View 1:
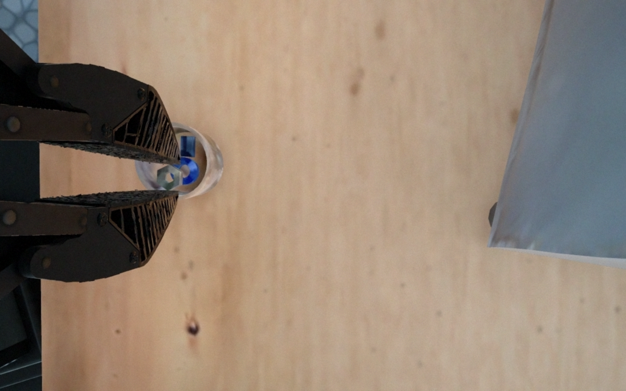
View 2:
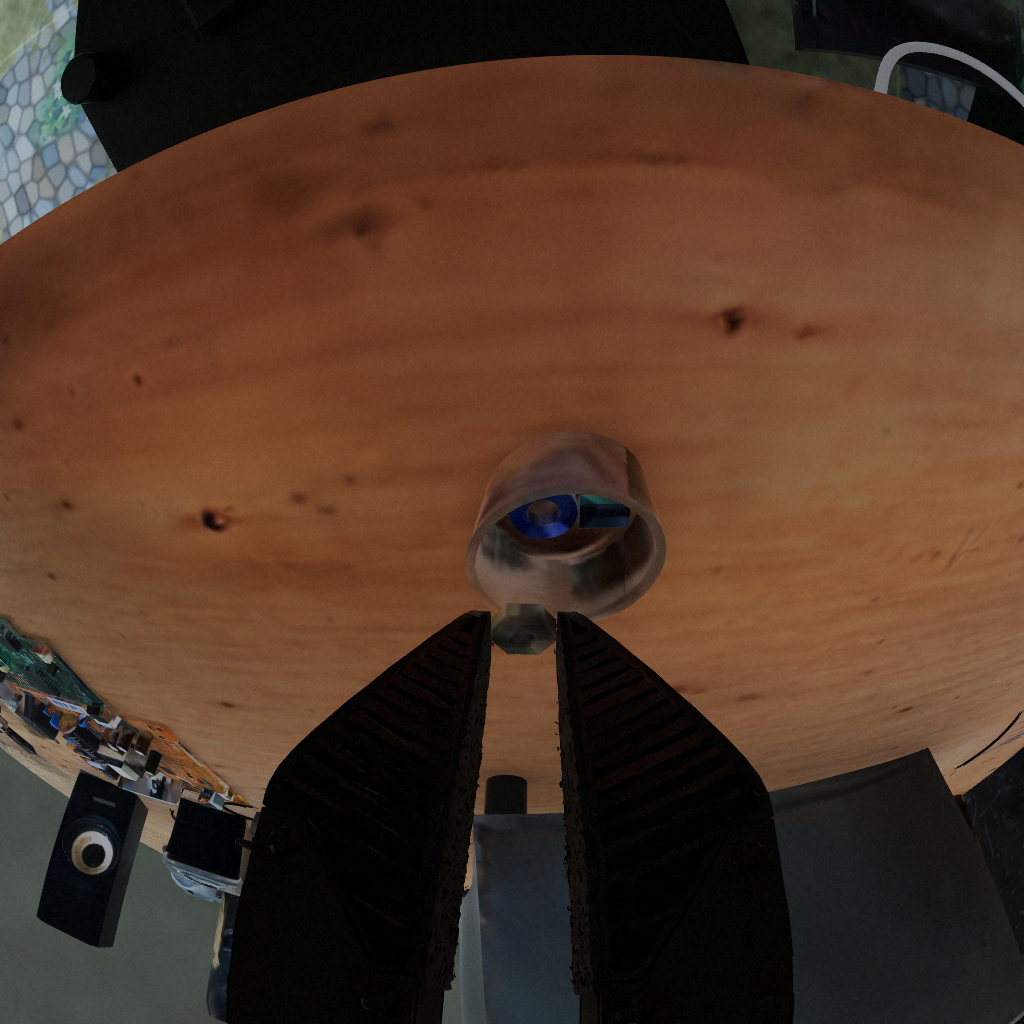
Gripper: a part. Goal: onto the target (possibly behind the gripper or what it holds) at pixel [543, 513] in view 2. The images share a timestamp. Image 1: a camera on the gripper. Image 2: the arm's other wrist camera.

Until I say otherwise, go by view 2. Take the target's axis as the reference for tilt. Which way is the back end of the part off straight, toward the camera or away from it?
Away from the camera, by 5°.
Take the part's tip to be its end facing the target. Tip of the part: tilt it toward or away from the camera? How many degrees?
Away, 5°
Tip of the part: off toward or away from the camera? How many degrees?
Toward, 5°
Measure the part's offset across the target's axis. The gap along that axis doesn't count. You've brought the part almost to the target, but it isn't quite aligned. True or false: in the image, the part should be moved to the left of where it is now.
False
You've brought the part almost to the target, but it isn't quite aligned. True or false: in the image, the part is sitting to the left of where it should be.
True
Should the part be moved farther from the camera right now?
No
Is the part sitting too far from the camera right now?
Yes
